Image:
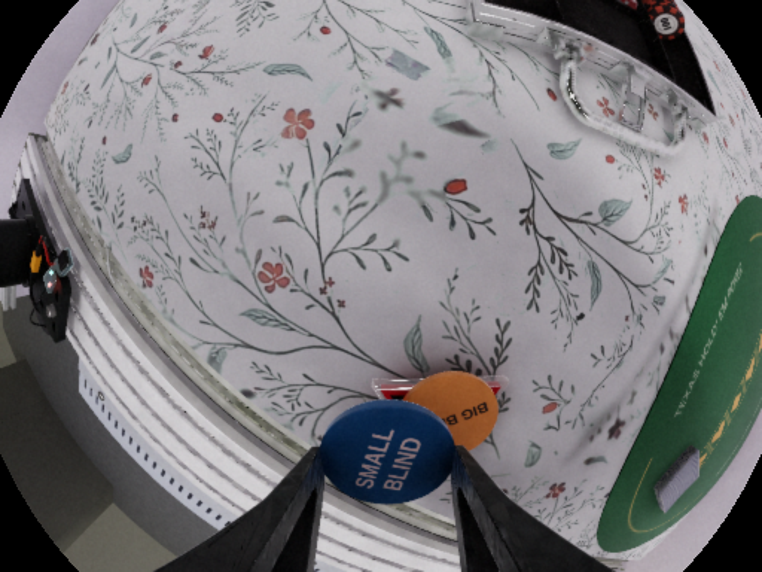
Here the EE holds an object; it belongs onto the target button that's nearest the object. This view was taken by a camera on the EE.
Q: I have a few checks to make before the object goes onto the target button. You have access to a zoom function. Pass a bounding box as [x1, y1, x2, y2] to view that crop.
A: [170, 192, 550, 572]
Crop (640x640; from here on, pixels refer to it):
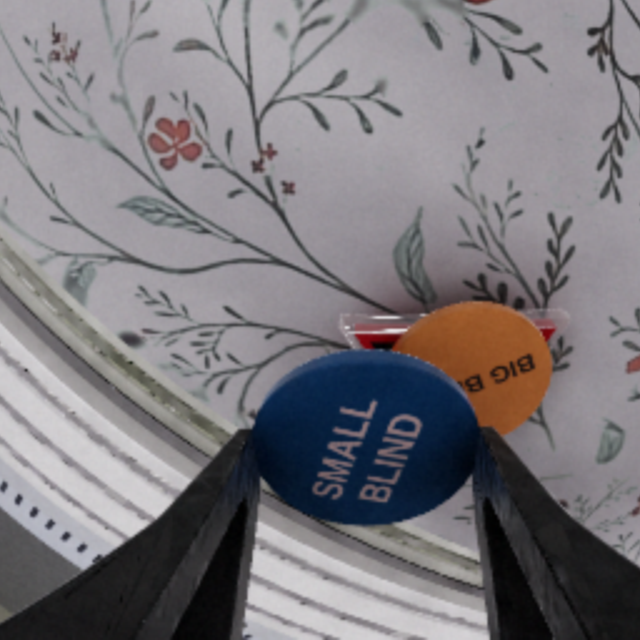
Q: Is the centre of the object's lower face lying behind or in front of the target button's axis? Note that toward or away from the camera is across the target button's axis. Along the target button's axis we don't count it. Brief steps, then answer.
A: Leading end at [366, 440], target button at [470, 385]
Gap along the axis ≈ 30.2 mm
Pushed straight on, it lands at [368, 369]
Its miss has a component of 31.7 px toward the viewer
Scale that way ≈ 2.89 px/mm
Offset = 31.7 / 2.89 = 11.0 mm
Answer: in front
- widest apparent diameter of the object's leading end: 220 px
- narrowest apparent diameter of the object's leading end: 163 px
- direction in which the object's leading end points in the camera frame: [0.02, -0.12, 0.99]
